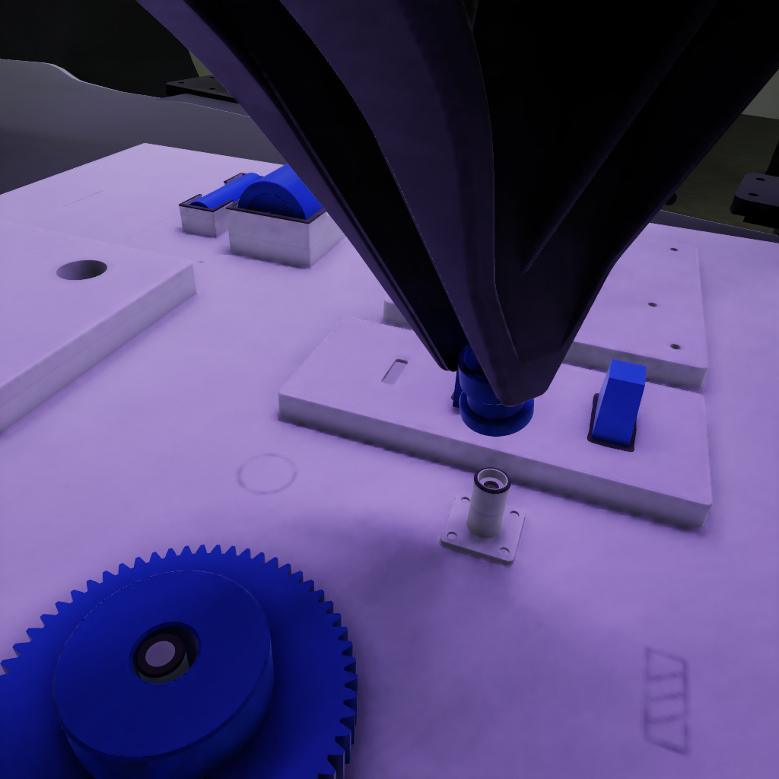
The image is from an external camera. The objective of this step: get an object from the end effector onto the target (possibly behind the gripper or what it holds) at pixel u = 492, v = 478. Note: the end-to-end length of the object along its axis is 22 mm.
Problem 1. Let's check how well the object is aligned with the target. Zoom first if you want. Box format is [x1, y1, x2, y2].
[400, 330, 600, 530]
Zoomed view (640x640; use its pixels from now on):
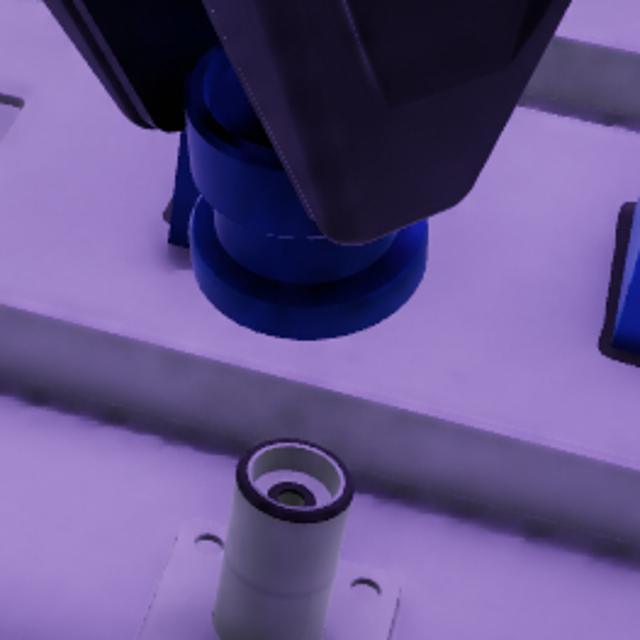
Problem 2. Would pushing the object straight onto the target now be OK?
Not yet. Tilt the object's tail end 9 degrees to the right and 13 degrees away from the viewer, pivoting on its leading end. Shift the object 1.8 mm to the right and 3.1 mm away from the viewer. Then guide it straight on.
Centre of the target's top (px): (296, 475)
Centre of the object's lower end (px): (308, 257)
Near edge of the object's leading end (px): (295, 346)
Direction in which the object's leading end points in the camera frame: [0.15, 0.69, 0.70]
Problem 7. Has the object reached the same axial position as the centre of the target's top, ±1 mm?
No
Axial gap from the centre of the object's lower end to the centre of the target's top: 21.3 mm
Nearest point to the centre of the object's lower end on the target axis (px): (341, 234)
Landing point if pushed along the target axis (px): (265, 500)
